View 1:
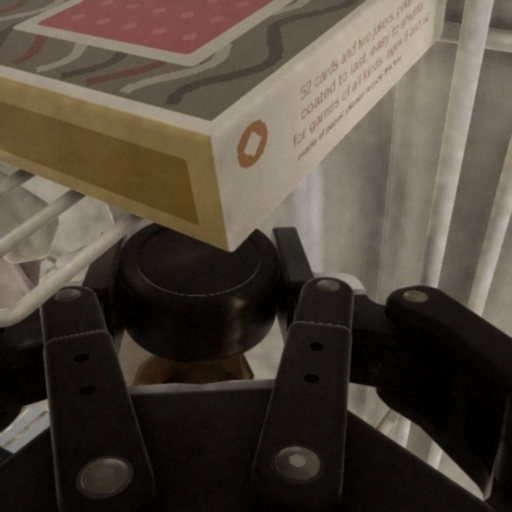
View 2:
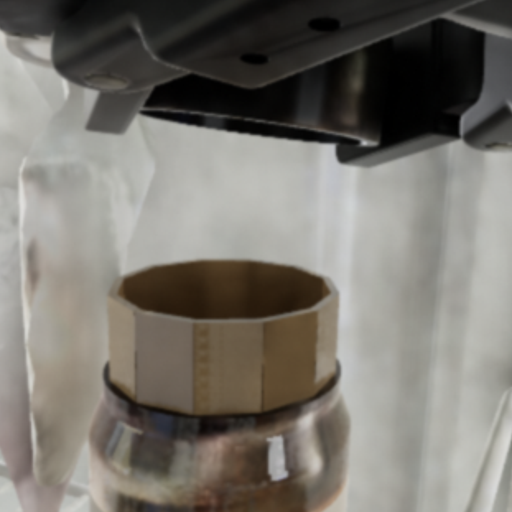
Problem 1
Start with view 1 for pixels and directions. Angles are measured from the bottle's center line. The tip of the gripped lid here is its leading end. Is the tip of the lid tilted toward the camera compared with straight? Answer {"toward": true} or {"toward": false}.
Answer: {"toward": true}
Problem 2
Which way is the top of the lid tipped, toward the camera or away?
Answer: away
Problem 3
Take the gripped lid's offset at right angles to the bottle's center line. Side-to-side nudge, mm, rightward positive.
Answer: -7.5 mm
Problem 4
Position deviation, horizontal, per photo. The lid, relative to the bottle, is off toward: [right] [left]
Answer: Right
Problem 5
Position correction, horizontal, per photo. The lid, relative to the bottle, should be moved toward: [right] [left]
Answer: Left
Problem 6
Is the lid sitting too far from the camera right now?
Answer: Yes
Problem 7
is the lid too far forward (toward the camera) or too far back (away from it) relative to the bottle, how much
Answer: too far back, 6.1 mm
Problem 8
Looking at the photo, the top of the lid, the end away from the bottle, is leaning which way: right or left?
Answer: right
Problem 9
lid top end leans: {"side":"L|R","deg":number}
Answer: {"side":"R","deg":8}
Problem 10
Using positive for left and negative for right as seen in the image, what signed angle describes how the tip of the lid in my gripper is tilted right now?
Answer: 8°
